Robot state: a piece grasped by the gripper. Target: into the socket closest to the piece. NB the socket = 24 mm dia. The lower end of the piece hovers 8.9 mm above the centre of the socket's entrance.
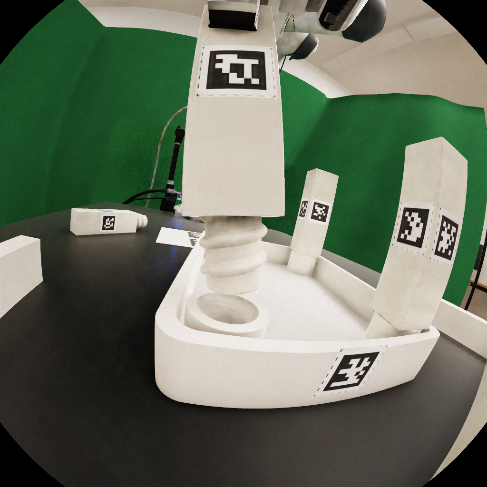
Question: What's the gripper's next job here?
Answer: Swing the piece's rear end 12° to the right and 4° toward the viewer, pivoting on its bottom. Then slide it straight in.

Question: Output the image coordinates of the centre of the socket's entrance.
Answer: (228, 306)

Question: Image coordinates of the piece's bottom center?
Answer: (233, 286)

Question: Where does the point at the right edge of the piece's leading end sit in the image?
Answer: (260, 286)

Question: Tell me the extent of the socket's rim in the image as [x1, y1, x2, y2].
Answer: [198, 292, 258, 323]

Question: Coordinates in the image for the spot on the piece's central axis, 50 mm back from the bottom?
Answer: (233, 151)

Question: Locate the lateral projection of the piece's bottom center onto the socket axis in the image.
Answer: (233, 286)

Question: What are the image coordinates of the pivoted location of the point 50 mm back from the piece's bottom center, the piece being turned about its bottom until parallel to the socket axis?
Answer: (262, 151)

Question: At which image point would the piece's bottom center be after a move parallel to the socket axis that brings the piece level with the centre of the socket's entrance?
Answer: (228, 307)
